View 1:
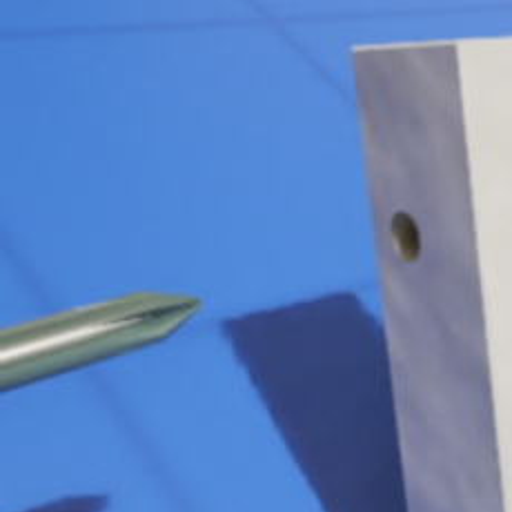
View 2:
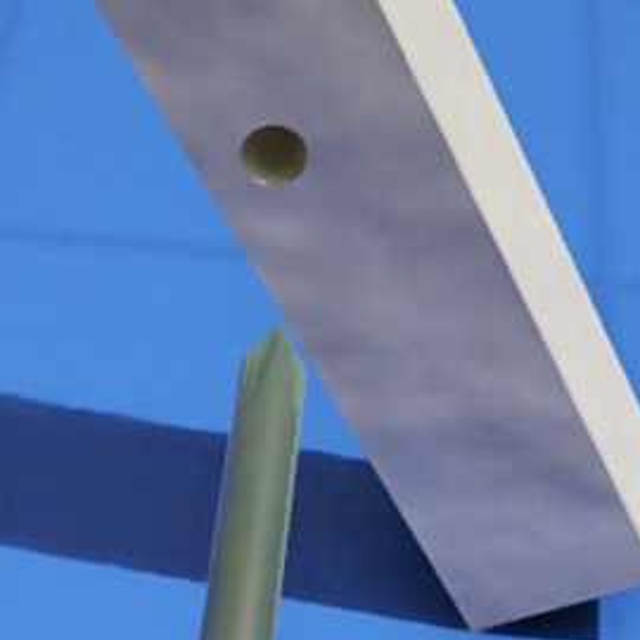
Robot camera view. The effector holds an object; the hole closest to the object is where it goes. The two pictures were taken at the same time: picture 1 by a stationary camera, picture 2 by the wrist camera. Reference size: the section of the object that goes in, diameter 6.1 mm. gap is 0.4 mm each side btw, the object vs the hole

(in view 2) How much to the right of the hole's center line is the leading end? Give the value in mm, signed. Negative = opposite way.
3
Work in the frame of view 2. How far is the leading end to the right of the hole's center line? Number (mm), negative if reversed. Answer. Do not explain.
3
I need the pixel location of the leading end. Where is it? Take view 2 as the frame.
(278, 330)
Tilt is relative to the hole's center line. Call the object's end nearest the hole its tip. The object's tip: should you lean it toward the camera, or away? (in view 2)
away
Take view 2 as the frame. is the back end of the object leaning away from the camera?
yes
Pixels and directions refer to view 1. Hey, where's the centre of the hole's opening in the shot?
(405, 237)
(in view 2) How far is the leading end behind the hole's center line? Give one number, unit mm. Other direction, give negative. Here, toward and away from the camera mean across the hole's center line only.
1
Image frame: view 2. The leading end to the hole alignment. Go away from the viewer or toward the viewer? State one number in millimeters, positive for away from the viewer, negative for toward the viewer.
-1
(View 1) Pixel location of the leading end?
(198, 302)
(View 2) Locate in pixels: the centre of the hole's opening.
(273, 156)
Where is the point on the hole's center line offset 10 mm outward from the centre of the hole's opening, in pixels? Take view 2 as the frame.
(264, 210)
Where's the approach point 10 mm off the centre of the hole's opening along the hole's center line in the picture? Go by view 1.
(334, 251)
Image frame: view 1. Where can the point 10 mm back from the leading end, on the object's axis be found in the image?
(102, 331)
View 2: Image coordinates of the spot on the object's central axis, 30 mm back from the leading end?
(245, 581)
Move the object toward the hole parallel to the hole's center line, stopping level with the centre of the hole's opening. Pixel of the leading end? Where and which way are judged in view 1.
(416, 255)
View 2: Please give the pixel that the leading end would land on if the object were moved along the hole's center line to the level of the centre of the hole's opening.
(303, 165)
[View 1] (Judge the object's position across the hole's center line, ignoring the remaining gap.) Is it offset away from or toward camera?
Toward
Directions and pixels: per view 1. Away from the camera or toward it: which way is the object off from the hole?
toward
